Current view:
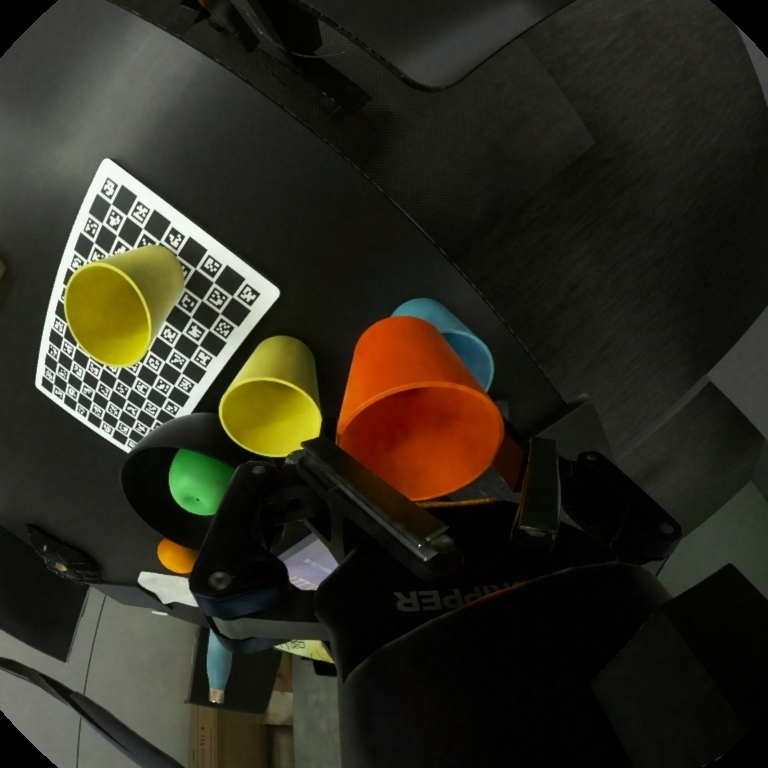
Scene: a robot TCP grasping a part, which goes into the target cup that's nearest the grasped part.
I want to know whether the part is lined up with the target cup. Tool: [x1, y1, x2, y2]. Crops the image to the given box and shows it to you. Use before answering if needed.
[280, 190, 570, 480]
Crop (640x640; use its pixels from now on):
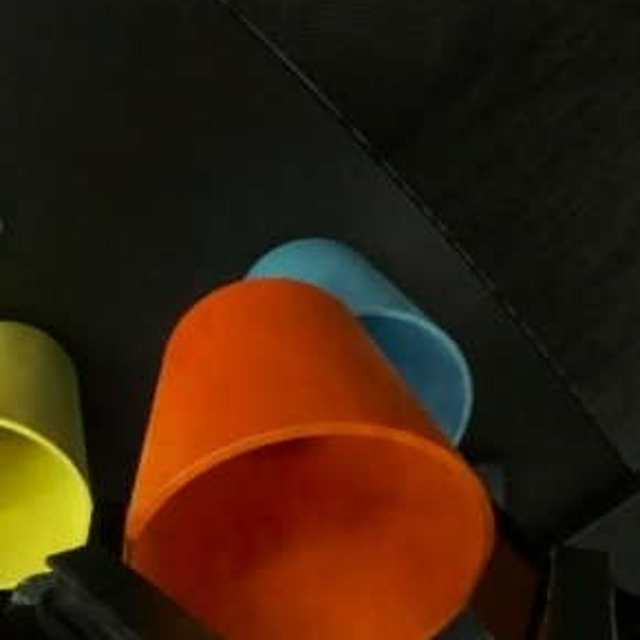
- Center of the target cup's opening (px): (355, 419)
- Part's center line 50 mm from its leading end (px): (291, 481)
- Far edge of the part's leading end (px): (293, 440)
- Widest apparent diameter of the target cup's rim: 232 px
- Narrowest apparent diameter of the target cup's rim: 183 px
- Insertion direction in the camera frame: [-0.10, -0.58, 0.81]
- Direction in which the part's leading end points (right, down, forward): [-0.08, -0.60, 0.80]
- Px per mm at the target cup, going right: 3.2
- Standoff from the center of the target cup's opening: 5.2 mm
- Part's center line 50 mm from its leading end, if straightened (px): (295, 479)
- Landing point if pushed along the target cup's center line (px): (263, 357)

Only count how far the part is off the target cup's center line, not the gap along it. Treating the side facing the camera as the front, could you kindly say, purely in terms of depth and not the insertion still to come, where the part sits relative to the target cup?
In front of it

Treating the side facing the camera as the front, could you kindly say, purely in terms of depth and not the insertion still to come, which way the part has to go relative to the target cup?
Toward the back

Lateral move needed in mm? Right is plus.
20.3 mm

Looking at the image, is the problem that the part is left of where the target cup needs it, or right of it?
It's left of it.

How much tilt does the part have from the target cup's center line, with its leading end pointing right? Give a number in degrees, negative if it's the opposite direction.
1
